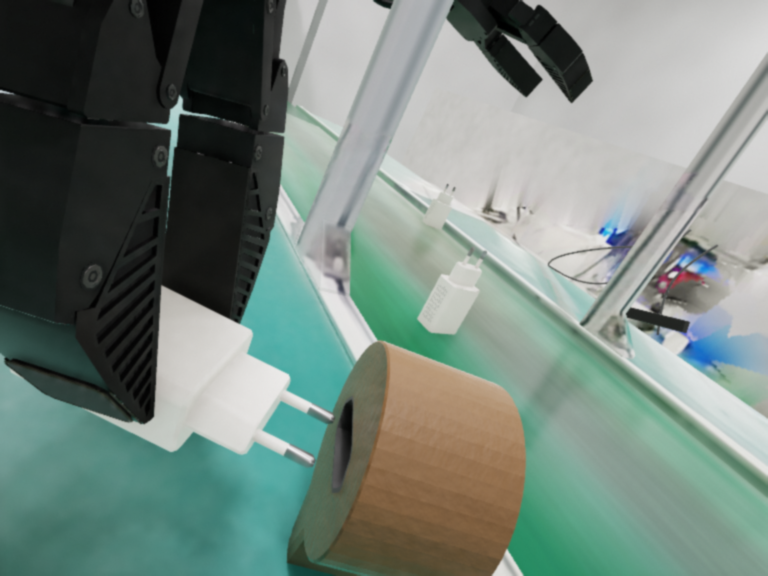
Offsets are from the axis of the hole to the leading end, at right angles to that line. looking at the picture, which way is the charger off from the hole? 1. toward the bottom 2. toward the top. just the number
1
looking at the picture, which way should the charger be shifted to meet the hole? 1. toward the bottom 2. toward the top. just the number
2
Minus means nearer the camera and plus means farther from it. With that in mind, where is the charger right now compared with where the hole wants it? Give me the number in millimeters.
+2 mm
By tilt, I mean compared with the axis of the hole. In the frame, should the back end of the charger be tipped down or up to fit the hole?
down
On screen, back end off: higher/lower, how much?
Higher, 8°
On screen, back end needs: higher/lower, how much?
Lower, 8°
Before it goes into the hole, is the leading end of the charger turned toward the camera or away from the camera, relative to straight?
toward
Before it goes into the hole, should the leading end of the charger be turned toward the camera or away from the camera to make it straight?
away
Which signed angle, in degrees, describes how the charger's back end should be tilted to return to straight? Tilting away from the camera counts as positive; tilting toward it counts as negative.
-10°
